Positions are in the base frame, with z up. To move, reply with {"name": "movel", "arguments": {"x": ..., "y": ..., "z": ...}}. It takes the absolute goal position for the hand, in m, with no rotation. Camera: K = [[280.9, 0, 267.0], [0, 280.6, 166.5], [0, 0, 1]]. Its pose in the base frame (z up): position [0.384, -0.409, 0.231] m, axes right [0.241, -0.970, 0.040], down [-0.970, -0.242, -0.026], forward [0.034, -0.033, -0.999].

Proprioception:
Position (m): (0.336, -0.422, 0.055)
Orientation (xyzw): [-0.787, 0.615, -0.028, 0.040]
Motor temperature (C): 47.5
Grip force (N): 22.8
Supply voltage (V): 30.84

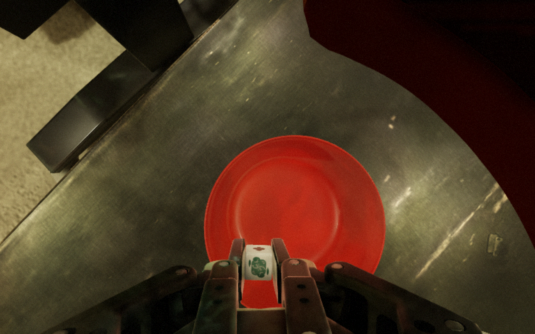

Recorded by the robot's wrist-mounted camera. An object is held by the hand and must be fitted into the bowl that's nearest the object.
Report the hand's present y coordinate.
-0.422

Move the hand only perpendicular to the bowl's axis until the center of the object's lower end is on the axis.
{"name": "movel", "arguments": {"x": 0.359, "y": -0.441, "z": 0.055}}
